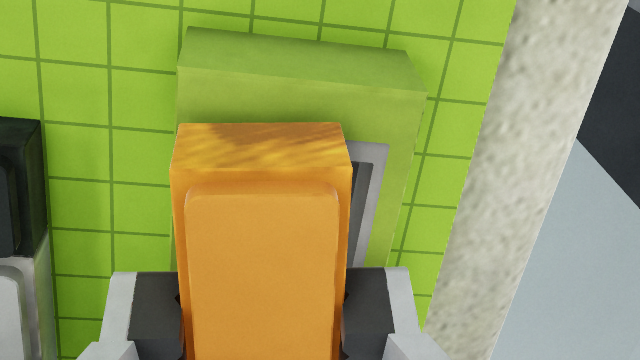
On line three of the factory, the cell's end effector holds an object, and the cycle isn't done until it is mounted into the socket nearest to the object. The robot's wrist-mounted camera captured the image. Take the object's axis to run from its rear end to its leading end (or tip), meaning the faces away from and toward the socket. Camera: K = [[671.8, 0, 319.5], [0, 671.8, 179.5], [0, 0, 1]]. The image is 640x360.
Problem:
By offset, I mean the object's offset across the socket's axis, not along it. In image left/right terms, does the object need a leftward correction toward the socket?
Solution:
No
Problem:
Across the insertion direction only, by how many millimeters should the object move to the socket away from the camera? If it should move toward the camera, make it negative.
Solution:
+14 mm
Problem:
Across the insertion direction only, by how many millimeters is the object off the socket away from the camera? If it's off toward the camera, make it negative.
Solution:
-14 mm
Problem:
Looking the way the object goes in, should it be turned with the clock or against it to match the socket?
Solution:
With it
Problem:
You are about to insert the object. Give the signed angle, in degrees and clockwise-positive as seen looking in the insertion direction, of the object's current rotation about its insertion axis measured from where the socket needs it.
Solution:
-6°
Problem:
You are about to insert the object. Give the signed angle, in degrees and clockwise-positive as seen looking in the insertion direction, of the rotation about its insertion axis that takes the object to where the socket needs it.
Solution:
+6°
